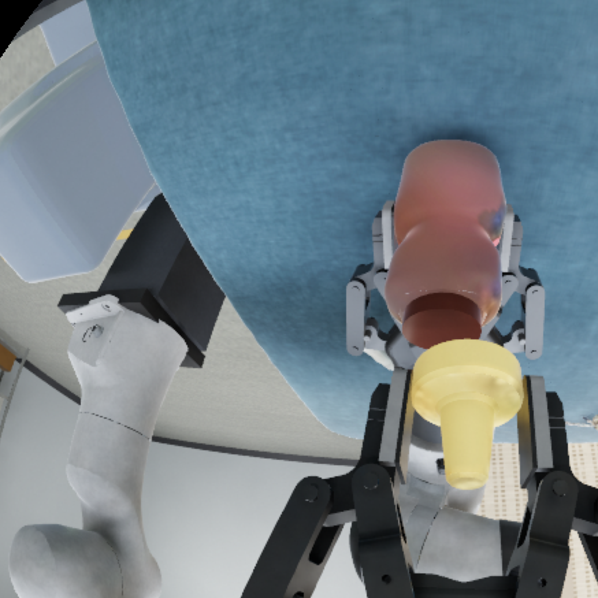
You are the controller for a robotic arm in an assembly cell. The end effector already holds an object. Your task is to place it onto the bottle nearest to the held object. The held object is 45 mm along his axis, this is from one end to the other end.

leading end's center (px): (467, 374)
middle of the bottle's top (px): (441, 332)
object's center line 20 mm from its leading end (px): (466, 419)
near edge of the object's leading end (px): (470, 338)
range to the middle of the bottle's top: 17.7 cm
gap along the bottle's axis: 28.6 mm
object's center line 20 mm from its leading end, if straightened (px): (467, 423)
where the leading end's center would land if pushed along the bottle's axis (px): (467, 313)

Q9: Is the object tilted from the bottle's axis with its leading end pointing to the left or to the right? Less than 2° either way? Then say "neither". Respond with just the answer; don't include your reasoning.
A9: neither

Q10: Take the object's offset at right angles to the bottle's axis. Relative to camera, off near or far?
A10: Near

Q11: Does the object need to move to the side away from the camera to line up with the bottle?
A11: Yes

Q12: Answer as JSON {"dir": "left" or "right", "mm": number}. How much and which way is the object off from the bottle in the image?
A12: {"dir": "right", "mm": 11.1}

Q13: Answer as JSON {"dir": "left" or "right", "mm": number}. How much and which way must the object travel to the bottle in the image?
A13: {"dir": "left", "mm": 11.1}

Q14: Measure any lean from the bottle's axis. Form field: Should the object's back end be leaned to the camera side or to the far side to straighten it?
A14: The back end should be leaned 10° to the far side.
